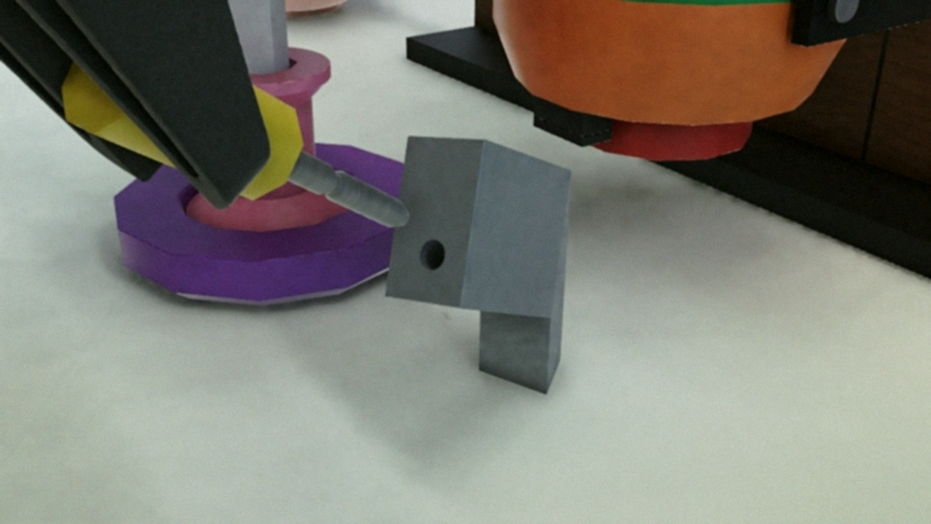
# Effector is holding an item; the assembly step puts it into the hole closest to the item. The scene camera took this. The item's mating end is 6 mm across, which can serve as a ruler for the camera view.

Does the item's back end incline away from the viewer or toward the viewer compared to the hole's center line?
Toward
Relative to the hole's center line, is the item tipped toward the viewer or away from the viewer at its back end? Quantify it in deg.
Toward, 4°
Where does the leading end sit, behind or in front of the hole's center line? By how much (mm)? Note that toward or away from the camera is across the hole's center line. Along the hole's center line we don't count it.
In front, 3.6 mm
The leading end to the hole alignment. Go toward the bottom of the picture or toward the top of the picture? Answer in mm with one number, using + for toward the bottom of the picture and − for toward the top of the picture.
6.6
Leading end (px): (402, 218)
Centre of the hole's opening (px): (432, 254)
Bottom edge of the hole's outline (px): (429, 269)
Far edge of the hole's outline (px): (420, 252)
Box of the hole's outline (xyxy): [419, 239, 445, 270]
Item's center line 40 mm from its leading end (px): (287, 161)
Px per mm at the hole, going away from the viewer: 3.6
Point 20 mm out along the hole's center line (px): (377, 245)
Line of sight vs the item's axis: 35°
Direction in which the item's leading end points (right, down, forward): [0.46, 0.21, 0.86]
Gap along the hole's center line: 17.9 mm
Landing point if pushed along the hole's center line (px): (450, 228)
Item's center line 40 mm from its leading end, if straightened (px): (268, 189)
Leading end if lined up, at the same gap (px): (383, 246)
